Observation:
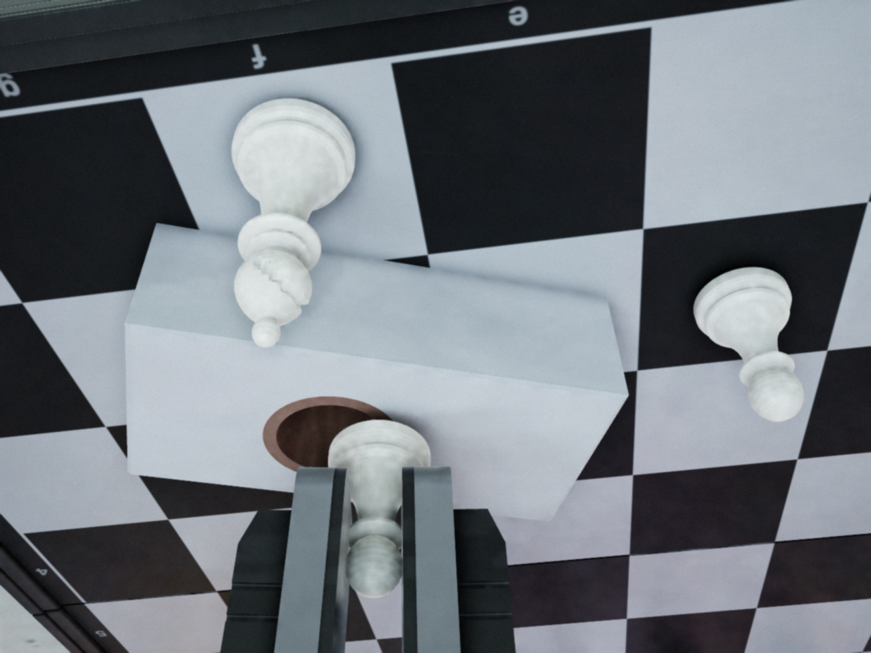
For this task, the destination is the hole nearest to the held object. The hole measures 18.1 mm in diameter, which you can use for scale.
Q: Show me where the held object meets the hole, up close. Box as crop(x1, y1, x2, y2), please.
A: crop(200, 273, 580, 653)
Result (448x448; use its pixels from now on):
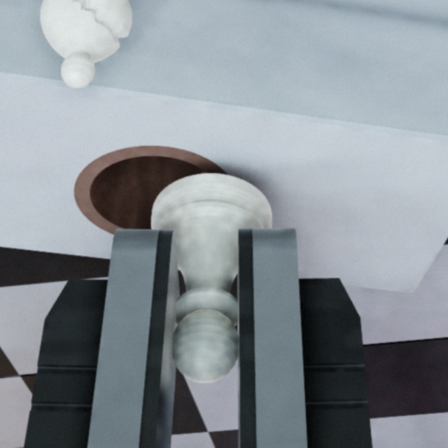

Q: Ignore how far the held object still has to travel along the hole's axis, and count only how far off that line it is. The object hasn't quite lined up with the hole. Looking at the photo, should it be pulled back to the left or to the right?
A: It should be pulled back to the left.

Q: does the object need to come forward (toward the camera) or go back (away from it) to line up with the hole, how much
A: back, 2.1 mm

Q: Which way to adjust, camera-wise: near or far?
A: Far.

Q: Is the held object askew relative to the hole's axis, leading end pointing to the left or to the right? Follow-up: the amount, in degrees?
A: 1° right

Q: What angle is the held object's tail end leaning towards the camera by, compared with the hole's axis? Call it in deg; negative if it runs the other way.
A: 7
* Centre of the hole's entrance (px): (155,197)
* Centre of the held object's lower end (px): (212,211)
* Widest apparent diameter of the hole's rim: 131 px
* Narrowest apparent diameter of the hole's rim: 78 px
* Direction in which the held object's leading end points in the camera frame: [-0.01, -0.63, 0.77]
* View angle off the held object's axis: 48°
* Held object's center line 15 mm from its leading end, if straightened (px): (209,309)
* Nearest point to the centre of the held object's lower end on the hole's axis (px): (154,218)
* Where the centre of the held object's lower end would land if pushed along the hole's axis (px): (212,190)
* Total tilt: 7°
